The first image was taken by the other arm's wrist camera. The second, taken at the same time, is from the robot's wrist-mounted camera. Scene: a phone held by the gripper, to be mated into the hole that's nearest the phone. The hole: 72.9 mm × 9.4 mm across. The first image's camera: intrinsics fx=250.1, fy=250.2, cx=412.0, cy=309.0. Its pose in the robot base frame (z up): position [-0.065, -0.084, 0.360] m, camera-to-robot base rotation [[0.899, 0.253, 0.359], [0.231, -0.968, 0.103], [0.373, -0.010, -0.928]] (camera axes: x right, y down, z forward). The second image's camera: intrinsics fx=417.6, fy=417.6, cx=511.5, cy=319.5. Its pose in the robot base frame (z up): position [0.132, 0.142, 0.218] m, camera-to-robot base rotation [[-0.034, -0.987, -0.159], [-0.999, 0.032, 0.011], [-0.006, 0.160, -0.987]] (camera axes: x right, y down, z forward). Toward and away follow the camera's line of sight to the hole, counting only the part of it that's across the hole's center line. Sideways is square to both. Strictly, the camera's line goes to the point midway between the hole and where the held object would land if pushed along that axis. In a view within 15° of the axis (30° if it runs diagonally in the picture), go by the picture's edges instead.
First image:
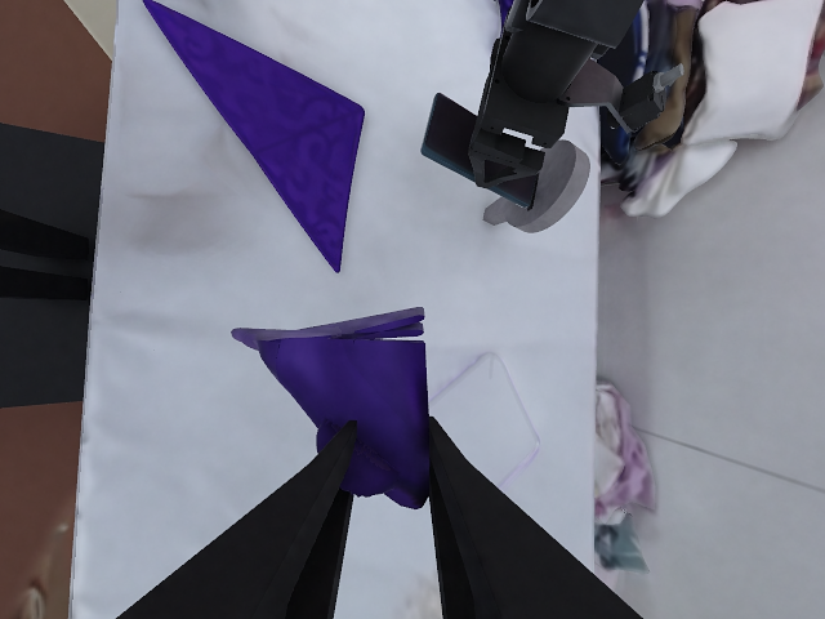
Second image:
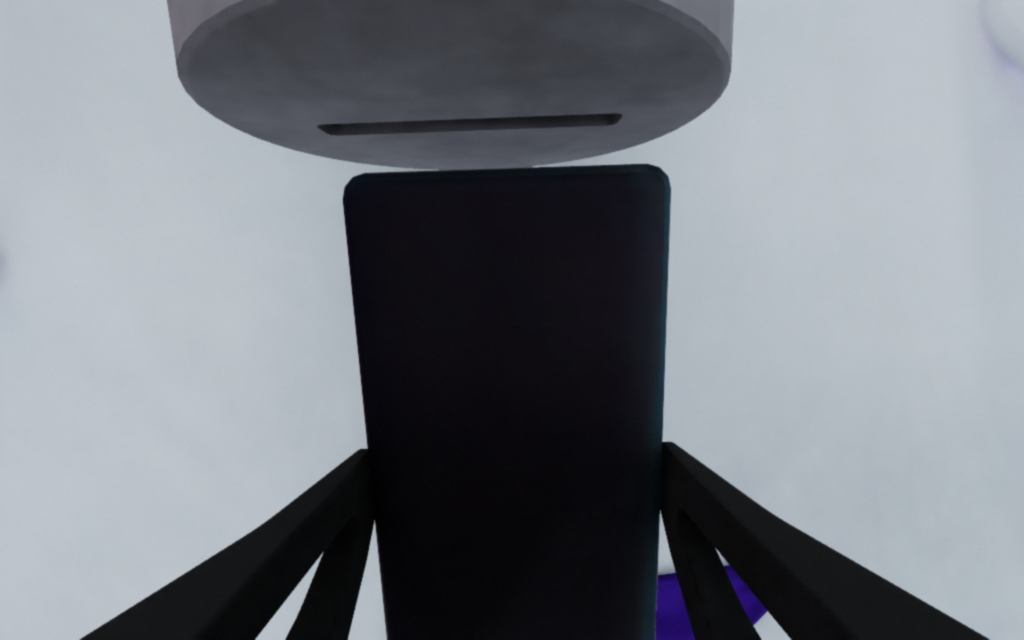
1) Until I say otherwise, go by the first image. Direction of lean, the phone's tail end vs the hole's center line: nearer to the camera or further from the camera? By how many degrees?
further, 1°

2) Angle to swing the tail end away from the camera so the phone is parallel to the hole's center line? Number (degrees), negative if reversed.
-1

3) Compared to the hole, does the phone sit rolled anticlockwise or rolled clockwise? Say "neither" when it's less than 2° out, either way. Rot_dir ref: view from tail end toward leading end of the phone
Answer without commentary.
neither

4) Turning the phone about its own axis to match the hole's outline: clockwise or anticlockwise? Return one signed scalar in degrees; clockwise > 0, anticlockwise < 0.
0

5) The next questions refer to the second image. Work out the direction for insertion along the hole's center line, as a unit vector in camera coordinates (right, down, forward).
[-0.03, -0.99, -0.16]

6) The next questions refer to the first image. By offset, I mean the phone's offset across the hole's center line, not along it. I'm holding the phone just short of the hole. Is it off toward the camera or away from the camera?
It's off toward the camera.

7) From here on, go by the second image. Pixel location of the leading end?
(506,169)

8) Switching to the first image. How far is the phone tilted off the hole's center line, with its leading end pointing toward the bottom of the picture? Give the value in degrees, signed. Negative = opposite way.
-1

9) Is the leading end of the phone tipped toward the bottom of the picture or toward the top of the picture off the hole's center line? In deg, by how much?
up, 1°

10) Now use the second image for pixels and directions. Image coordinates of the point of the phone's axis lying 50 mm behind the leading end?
(513,385)

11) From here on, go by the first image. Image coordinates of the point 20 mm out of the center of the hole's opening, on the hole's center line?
(523,178)

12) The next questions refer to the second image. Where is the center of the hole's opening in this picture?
(470,125)

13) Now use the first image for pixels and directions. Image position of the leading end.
(533,182)

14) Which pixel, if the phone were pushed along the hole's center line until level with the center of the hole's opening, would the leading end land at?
(540,187)

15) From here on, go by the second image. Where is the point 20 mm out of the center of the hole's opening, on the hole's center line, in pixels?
(474,209)

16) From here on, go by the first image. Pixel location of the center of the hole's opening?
(534,185)

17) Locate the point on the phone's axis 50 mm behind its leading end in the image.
(503,165)

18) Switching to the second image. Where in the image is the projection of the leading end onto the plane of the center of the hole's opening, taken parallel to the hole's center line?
(503,107)

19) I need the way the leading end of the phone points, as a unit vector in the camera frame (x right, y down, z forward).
[-0.03, -0.98, -0.18]
